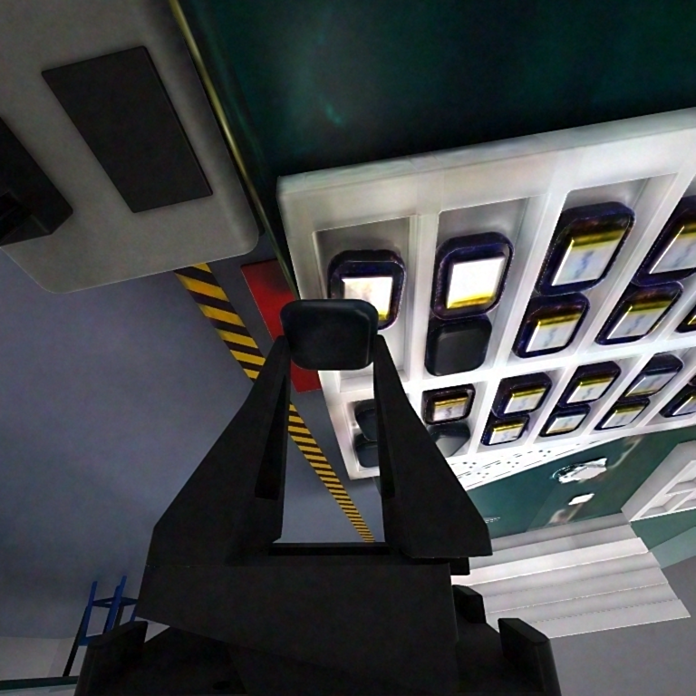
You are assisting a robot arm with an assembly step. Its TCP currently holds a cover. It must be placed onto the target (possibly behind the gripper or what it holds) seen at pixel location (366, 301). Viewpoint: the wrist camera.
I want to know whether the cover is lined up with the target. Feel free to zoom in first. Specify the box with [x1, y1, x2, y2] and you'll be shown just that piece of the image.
[150, 160, 430, 440]
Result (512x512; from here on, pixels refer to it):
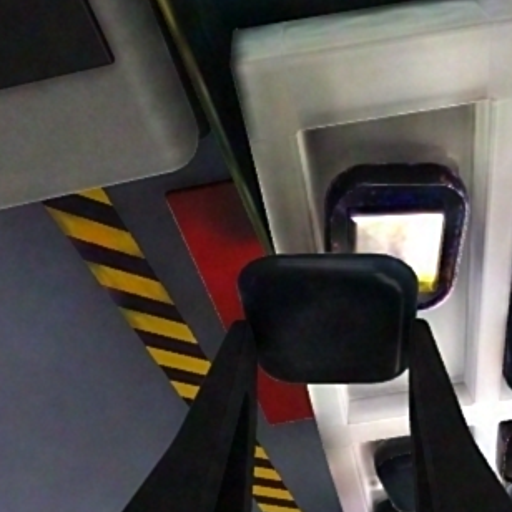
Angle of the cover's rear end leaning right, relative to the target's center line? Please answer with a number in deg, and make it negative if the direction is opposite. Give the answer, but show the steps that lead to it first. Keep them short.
Leading end at [331, 323]
10 mm back along its center line: [330, 359]
If it were straight, that would be at [334, 355]
The difference has a component of 5.6 px left
At about 4.57 px/mm, that's 5.6 / 4.57 = 1.2 mm
Its rear end leans asin(1.2 / 10) = 7° that way, so its leading end points right
Final answer: -7
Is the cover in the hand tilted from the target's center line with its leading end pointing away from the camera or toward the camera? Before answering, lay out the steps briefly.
Leading end at [331, 323]
10 mm back along its center line: [330, 359]
If it were straight, that would be at [334, 355]
The difference has a component of 3.8 px away from the camera
At about 3.09 px/mm, that's 3.8 / 3.09 = 1.2 mm
Its rear end leans asin(1.2 / 10) = 7° that way, so its leading end points toward the camera
Final answer: Toward
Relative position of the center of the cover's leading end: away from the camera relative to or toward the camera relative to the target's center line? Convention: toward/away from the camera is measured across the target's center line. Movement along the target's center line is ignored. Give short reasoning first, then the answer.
Leading end at [331, 323], target at [395, 257]
Gap along the axis ≈ 32.9 mm
Pushed straight on, it lands at [322, 237]
Its miss has a component of 32.3 px toward the camera
Scale that way ≈ 2.93 px/mm
Offset = 32.3 / 2.93 = 11.0 mm
Final answer: Toward
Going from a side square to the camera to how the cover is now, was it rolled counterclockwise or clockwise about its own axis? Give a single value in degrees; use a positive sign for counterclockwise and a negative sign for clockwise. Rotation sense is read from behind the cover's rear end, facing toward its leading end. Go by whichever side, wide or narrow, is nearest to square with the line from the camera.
4
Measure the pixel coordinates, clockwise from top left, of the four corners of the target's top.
[346, 215], [448, 210], [437, 293], [347, 299]
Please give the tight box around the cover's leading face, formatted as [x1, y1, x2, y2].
[228, 251, 422, 378]
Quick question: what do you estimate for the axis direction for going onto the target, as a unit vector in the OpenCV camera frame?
[-0.11, -0.72, 0.69]
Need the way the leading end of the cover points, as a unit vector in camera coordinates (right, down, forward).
[0.00, -0.81, 0.59]
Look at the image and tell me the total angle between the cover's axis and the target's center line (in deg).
10 degrees
